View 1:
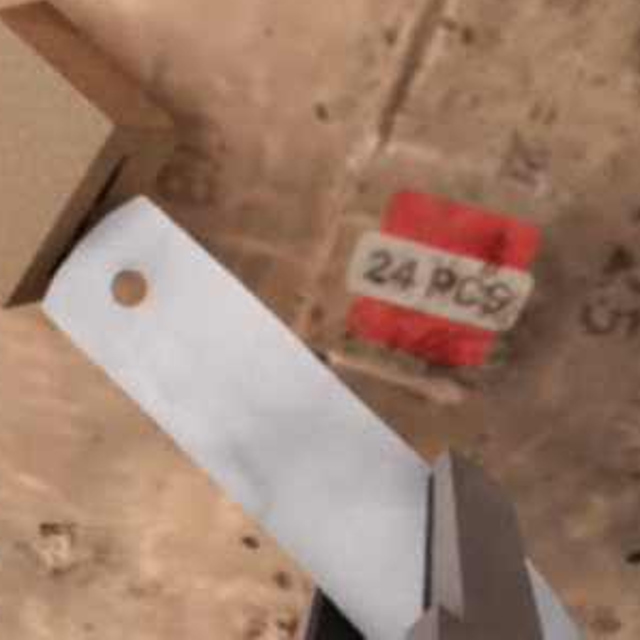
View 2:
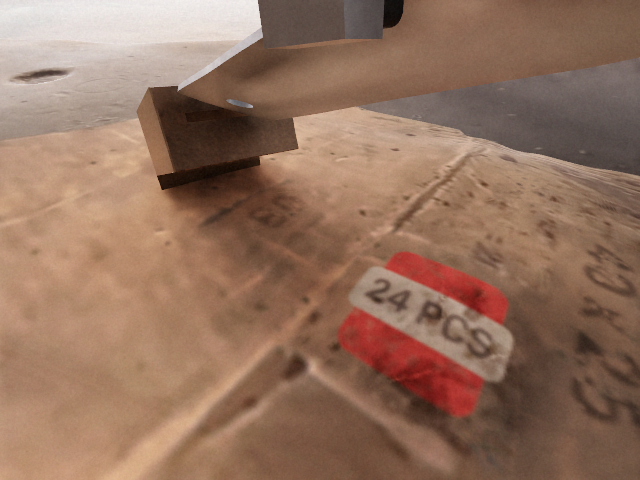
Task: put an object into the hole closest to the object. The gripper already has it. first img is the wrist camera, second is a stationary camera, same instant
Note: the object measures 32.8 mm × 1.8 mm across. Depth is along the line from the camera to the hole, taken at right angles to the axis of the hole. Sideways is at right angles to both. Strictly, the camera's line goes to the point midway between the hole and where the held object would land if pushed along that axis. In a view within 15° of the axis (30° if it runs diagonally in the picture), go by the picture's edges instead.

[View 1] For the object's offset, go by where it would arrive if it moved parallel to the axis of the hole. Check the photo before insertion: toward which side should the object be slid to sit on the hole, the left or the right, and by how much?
The right, 3.9 mm
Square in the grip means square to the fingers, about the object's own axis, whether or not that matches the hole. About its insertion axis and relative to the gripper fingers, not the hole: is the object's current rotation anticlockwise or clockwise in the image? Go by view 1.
clockwise
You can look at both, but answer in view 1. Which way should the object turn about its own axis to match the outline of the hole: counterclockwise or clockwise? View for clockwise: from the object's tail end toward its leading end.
counterclockwise
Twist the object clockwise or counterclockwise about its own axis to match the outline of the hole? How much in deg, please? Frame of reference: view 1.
counterclockwise, 21 degrees
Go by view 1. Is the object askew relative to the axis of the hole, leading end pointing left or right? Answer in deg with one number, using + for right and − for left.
-1
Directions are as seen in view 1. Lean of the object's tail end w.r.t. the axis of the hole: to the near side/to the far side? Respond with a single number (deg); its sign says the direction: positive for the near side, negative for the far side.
-5
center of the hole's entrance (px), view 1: (88, 217)
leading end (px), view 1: (84, 239)
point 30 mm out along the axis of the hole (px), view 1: (181, 310)
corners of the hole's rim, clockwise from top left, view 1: (122, 155), (131, 155), (55, 275), (46, 277)
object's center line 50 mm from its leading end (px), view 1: (251, 405)
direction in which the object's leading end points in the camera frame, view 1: [-0.72, -0.65, 0.24]
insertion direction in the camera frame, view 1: [-0.70, -0.63, 0.33]
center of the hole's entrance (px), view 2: (234, 112)
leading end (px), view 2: (226, 106)
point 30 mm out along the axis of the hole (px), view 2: (270, 92)
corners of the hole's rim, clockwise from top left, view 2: (184, 112), (274, 103), (276, 112), (187, 122)
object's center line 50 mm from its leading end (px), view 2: (297, 82)
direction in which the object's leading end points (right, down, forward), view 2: [-0.55, -0.23, 0.81]
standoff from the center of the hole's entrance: 3.2 mm
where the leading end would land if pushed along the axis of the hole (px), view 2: (223, 108)
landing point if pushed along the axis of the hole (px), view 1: (74, 230)
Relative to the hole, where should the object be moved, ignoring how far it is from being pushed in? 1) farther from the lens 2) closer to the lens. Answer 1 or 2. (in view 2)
1
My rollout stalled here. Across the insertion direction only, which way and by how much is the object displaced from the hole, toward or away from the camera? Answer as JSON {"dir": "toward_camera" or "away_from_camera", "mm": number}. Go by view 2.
{"dir": "toward_camera", "mm": 2.6}
